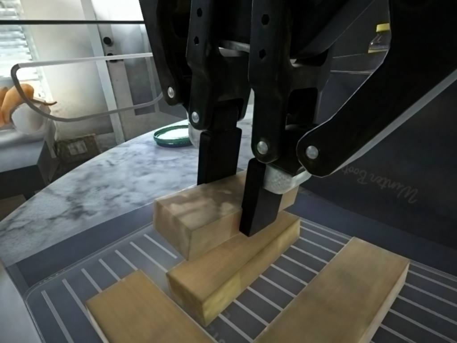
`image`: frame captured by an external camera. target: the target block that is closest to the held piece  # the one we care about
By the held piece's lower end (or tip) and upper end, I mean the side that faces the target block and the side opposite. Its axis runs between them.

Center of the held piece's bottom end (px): (232, 214)
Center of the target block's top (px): (240, 241)
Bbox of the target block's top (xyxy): [163, 202, 301, 304]
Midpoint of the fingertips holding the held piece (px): (234, 210)
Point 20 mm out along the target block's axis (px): (238, 208)
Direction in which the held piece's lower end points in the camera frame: [-0.15, 0.89, 0.43]
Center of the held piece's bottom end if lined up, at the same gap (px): (238, 217)
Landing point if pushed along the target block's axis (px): (234, 238)
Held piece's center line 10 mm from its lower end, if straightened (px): (231, 196)

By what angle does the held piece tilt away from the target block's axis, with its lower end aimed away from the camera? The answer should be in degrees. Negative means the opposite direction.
2

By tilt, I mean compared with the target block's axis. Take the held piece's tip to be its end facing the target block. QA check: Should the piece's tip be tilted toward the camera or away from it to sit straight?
The tip should be tilted 2° toward the camera.

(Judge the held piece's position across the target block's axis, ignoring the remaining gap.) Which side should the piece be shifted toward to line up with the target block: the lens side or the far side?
the lens side

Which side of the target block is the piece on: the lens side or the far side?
the far side

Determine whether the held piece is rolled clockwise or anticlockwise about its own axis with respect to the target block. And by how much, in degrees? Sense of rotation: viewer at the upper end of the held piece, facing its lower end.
Clockwise, 1°

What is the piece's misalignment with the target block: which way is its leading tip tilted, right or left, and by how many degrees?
Left, 13 degrees

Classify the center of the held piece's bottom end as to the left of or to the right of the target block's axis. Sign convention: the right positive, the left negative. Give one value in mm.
-2.9

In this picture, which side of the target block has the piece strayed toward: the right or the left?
It has strayed toward the left.
